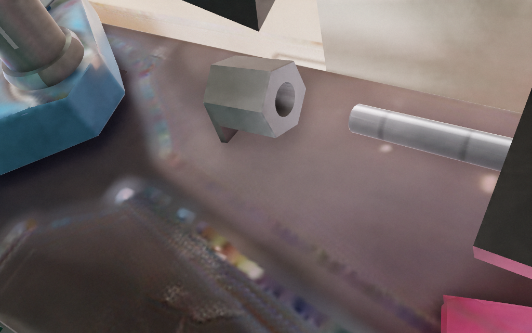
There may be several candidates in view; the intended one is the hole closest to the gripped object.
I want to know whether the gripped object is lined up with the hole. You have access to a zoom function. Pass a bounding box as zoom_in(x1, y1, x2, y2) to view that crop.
zoom_in(230, 0, 510, 280)
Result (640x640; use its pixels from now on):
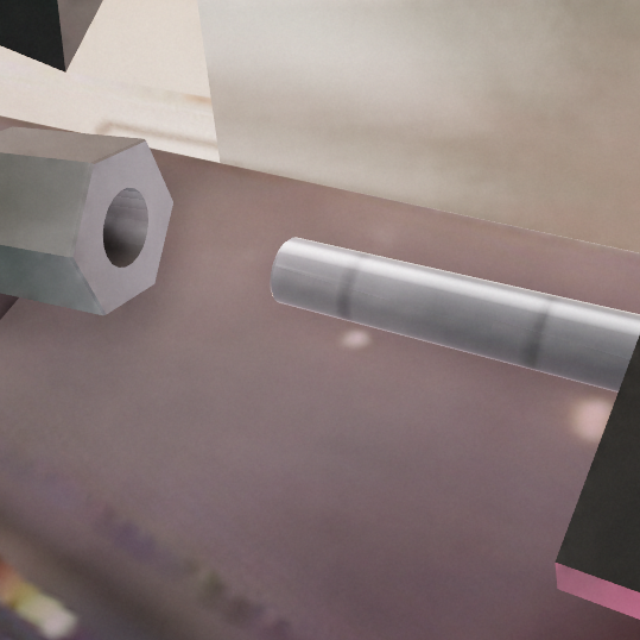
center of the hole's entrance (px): [126, 228]
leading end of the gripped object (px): [283, 269]
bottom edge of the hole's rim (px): [119, 267]
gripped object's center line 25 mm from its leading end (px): [432, 305]
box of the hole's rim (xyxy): [102, 188, 148, 267]
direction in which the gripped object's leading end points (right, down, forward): [-0.80, -0.28, 0.52]
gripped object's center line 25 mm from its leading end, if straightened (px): [434, 294]
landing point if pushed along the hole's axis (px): [134, 244]

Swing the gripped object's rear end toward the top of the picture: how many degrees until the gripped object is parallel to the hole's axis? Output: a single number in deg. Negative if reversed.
4

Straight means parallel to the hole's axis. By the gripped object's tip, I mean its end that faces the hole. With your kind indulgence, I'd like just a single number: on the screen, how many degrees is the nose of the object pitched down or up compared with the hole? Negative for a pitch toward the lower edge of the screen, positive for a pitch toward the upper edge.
+4°

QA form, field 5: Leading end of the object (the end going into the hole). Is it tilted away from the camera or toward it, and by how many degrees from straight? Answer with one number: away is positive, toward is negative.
-2°

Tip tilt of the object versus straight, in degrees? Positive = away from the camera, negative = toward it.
-2°

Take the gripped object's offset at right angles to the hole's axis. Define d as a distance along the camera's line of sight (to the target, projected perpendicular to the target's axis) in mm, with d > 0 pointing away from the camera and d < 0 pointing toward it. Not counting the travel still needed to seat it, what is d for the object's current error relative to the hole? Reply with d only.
3.5

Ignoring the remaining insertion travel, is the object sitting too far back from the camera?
Yes.
